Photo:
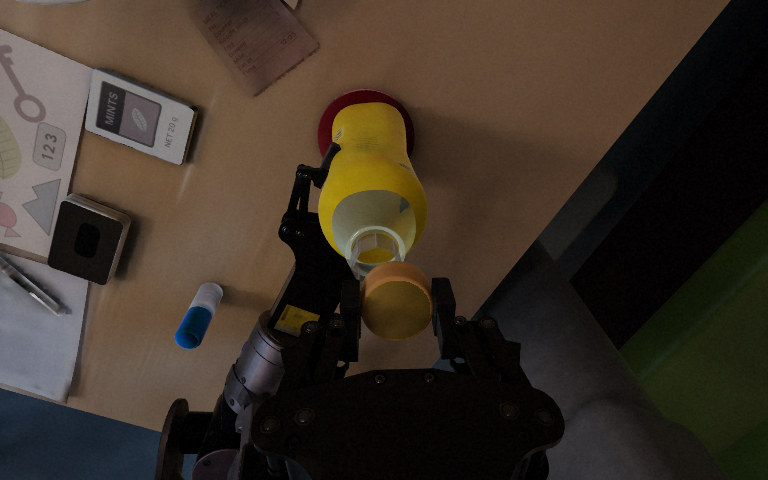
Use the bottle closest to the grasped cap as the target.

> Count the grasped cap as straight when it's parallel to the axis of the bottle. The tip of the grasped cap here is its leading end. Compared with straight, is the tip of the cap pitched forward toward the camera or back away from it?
The tip is pitched back away from the camera.
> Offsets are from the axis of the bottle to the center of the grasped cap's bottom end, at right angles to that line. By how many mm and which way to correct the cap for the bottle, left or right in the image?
8.0 mm left
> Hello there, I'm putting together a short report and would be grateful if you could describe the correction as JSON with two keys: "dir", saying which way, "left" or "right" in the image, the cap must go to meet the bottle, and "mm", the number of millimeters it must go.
{"dir": "left", "mm": 8.0}
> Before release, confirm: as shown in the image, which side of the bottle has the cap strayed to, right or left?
Right
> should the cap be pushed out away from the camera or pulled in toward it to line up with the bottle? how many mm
pushed out away from the camera, 2.9 mm
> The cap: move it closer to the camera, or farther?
Farther
